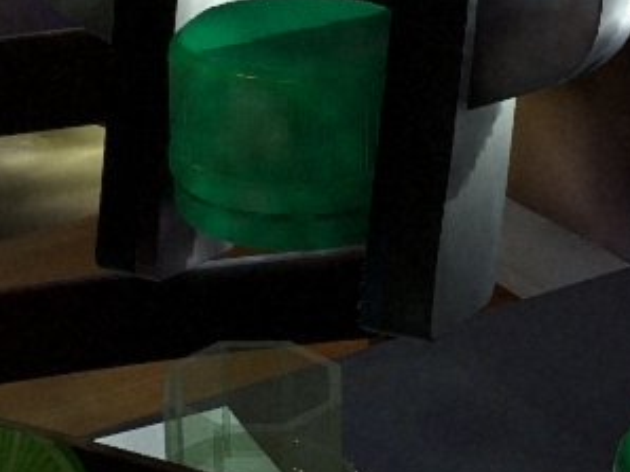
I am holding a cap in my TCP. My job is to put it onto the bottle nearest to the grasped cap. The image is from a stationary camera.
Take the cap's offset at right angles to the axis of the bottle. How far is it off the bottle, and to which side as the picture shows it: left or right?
4.9 mm to the right
